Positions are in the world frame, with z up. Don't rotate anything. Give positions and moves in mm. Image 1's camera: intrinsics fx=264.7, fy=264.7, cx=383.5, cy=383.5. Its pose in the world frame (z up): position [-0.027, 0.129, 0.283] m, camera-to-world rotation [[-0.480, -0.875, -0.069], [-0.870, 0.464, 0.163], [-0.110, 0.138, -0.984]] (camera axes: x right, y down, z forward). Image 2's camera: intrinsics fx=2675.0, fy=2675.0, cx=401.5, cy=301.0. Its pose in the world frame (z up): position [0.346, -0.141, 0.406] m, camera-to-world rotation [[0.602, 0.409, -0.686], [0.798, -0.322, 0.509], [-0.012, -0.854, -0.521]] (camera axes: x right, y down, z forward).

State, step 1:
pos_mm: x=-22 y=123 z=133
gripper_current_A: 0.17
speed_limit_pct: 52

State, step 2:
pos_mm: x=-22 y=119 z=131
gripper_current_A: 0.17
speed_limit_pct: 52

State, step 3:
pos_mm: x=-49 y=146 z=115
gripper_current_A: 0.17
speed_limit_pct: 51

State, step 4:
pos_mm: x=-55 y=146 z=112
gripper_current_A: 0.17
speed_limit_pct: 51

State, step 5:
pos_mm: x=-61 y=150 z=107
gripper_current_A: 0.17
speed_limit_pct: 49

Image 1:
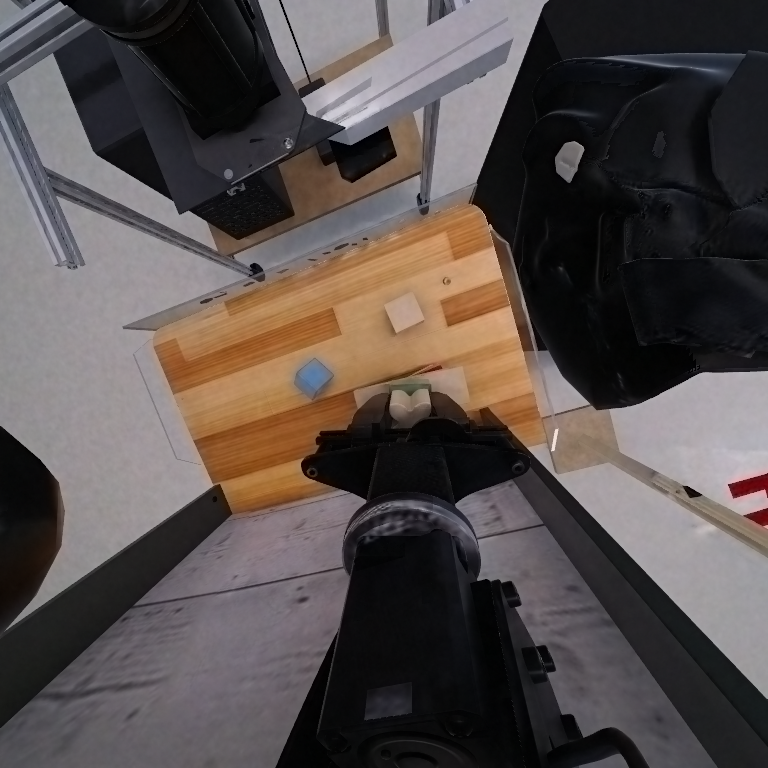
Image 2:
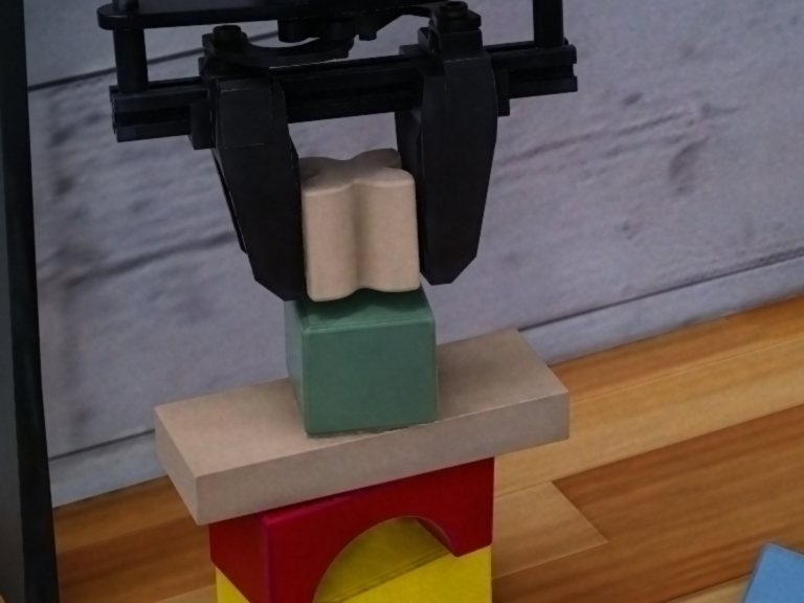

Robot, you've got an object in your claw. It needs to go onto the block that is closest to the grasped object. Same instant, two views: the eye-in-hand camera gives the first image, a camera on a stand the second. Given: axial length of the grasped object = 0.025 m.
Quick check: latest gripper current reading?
0.17 A
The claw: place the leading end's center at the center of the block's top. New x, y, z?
x=-61 y=150 z=105
